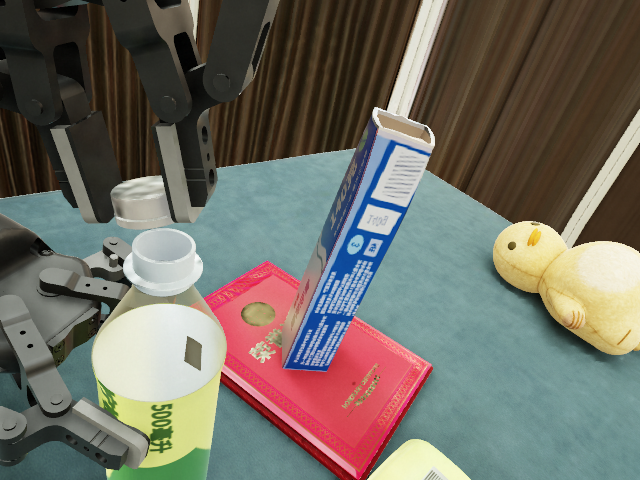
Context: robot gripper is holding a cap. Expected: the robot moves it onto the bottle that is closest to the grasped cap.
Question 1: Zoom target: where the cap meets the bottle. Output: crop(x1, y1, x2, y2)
crop(70, 160, 230, 320)
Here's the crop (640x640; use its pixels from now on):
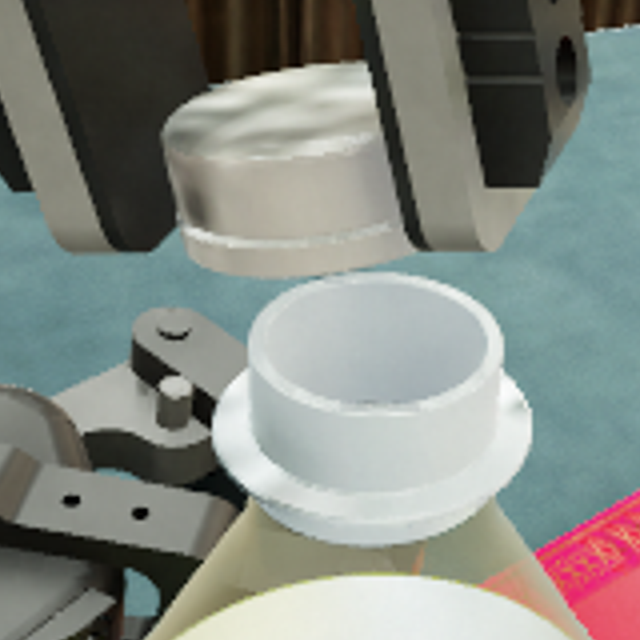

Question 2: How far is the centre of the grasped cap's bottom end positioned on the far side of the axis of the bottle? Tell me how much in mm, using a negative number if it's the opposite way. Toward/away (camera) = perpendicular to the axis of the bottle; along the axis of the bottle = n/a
2.5

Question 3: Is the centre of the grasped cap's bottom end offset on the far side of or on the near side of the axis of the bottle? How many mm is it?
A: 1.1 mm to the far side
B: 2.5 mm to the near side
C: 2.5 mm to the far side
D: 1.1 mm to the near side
C

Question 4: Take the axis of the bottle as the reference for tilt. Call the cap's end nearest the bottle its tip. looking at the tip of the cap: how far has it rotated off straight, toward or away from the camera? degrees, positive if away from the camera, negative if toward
-12°

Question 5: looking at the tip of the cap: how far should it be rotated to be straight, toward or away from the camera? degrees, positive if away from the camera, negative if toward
+12°

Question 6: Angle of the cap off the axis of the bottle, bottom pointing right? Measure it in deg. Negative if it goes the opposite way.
12

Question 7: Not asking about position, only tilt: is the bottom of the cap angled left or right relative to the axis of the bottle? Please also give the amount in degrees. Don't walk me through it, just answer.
12° right

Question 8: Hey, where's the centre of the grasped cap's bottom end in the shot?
(335, 220)

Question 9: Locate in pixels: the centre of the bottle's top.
(378, 338)

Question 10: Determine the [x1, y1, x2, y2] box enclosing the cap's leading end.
[185, 169, 480, 279]

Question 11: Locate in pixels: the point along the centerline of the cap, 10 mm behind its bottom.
(315, 125)

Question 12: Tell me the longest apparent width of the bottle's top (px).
255

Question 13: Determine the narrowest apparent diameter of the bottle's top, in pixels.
145

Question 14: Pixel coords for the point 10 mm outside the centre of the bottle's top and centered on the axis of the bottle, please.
(381, 258)

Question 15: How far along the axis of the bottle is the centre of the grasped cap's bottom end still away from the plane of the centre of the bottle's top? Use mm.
12.6 mm

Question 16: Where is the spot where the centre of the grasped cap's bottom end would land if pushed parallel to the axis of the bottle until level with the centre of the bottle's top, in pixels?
(334, 322)

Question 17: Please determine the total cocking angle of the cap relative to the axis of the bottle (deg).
17
